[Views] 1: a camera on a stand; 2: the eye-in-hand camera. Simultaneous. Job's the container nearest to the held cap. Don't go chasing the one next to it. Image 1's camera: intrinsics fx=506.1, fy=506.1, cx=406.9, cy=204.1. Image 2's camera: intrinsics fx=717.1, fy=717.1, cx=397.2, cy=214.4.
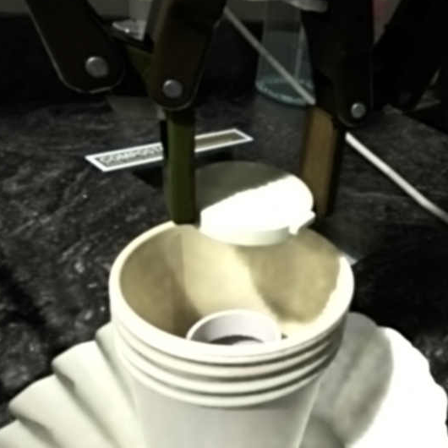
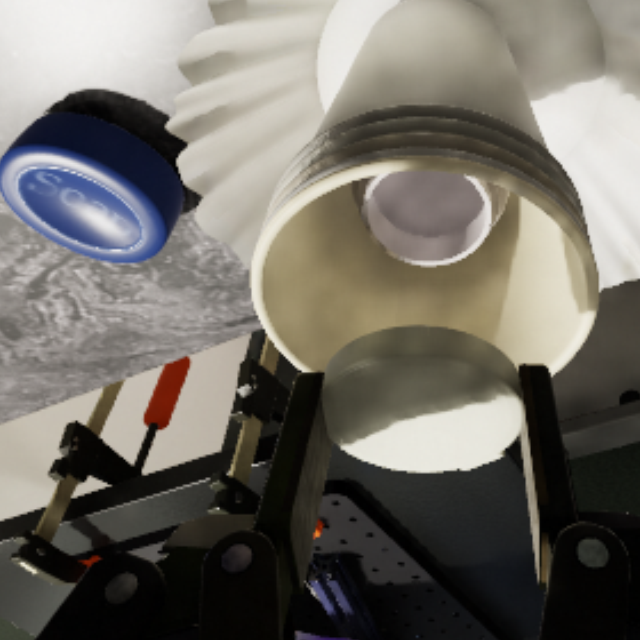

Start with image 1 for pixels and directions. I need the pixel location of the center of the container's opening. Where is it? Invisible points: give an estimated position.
[241, 269]

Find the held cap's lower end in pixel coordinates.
[248, 209]

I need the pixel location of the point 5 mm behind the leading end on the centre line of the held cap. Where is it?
[250, 197]

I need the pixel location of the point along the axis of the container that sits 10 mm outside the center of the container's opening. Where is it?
[243, 247]

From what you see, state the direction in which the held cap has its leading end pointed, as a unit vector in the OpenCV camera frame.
[-0.27, 0.83, 0.48]

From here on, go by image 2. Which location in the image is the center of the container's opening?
[422, 304]

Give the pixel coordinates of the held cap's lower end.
[421, 389]

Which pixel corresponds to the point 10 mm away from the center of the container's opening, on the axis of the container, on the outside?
[421, 334]

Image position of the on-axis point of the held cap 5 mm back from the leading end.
[420, 409]

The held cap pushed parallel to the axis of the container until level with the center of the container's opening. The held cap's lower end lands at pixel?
[424, 303]

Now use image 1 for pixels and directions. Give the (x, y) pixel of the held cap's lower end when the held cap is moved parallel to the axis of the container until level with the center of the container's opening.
[242, 269]

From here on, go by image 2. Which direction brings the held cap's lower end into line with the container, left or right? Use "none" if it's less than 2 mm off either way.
none

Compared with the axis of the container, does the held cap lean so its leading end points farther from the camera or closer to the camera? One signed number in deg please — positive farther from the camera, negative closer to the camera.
-3

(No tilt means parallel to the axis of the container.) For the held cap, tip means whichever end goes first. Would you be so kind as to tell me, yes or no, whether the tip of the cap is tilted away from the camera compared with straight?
No

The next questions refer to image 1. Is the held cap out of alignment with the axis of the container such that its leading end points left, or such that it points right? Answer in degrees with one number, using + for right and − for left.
-1

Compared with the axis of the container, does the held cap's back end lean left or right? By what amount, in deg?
1° right

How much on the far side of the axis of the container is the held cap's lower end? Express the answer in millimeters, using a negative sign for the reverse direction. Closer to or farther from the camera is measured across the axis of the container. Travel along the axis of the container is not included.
0.4
